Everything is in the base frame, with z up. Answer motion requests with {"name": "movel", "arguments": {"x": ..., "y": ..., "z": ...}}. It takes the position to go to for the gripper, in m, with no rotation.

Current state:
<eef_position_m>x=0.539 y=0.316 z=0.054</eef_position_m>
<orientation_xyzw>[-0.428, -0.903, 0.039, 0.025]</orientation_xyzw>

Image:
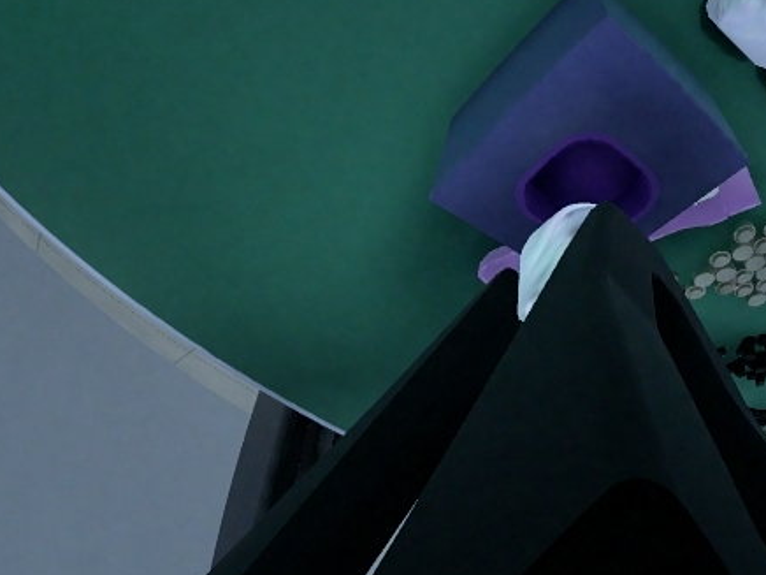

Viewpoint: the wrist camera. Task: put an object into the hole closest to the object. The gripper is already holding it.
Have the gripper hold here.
{"name": "movel", "arguments": {"x": 0.539, "y": 0.316, "z": 0.054}}

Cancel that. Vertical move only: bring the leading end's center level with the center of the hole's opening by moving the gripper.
{"name": "movel", "arguments": {"x": 0.539, "y": 0.316, "z": 0.041}}

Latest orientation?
[-0.428, -0.903, 0.039, 0.025]
